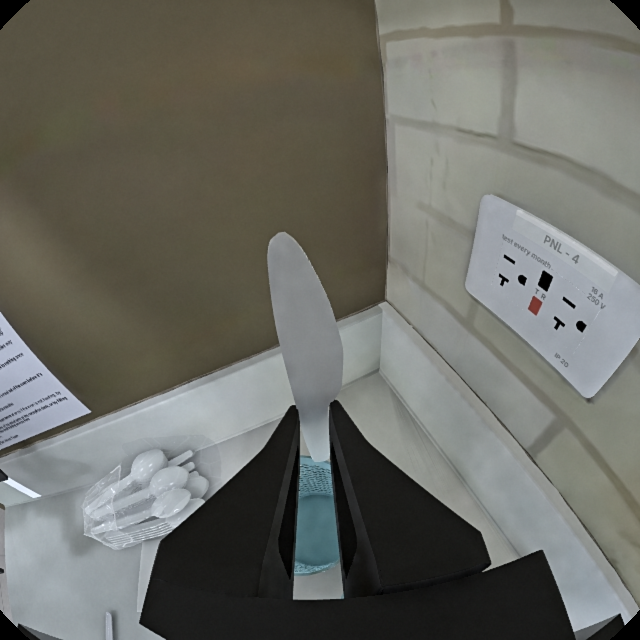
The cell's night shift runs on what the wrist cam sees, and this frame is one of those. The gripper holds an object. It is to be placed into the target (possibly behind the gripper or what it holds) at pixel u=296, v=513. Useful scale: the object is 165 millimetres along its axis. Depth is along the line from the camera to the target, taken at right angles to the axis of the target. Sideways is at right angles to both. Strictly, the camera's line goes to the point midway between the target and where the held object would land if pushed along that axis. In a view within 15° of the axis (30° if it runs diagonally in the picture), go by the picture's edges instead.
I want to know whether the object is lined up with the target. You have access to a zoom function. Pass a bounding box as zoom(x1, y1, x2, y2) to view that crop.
zoom(190, 300, 480, 590)
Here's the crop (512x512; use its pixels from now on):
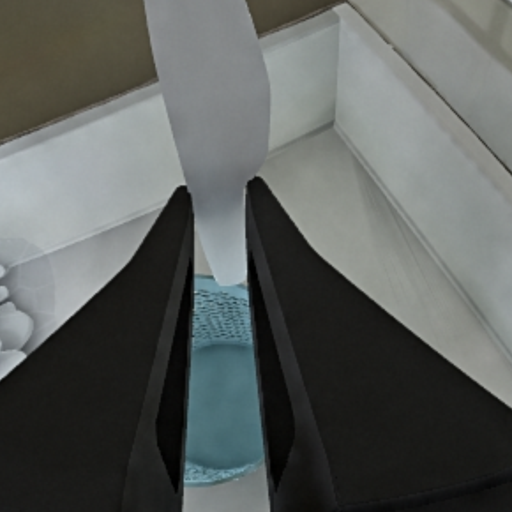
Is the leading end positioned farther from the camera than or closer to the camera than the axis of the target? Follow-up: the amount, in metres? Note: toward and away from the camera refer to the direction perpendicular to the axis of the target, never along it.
0.0163 m farther
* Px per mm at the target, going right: 2.5
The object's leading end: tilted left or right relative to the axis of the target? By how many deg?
0.7 deg left
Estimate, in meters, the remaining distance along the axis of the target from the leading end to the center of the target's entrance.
Unclear when looking along the axis: roughly 0.0250 to 0.0480 m. A look from the side would settle it.
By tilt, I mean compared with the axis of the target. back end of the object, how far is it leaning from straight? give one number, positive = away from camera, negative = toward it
-8.3°
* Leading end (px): (231,282)
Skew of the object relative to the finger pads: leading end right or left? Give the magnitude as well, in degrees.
2.3 deg right
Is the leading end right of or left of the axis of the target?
Right
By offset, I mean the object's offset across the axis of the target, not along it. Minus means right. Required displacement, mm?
33.6 mm
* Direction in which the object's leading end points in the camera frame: [0.03, 0.63, 0.77]
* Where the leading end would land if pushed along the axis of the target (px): (239,303)
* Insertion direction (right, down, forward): [0.11, 0.72, 0.69]
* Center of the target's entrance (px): (188,377)
